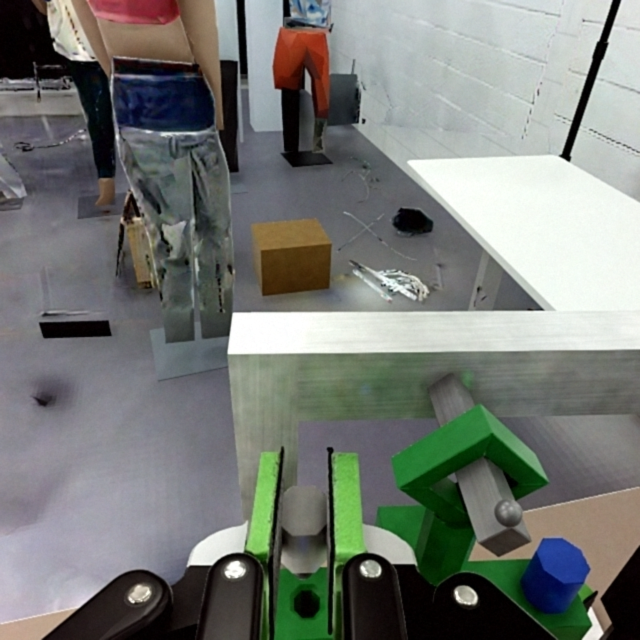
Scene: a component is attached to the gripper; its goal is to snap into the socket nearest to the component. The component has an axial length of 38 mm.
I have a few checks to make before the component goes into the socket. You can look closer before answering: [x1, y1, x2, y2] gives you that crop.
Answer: [240, 510, 370, 640]
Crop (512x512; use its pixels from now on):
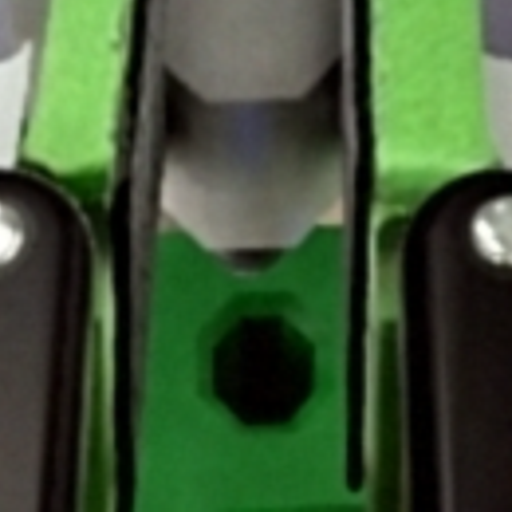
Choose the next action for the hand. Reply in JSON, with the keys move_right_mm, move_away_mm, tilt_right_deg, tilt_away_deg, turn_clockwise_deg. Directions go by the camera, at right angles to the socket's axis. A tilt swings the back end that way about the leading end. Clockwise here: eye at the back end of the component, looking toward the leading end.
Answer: {"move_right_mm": 1.7, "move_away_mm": -1.5, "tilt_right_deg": 1, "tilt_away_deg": 2, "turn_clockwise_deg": 0}
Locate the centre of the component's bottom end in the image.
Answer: [248, 254]
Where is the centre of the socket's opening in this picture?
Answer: [264, 360]
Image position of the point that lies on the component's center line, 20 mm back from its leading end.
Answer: [249, 128]
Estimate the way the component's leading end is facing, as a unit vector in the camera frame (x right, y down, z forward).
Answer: [-0.02, 0.79, 0.61]
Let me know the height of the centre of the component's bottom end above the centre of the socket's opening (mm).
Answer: 14.9
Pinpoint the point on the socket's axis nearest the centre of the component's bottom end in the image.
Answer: [268, 273]
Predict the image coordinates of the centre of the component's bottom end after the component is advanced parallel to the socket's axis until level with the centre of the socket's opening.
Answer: [245, 342]
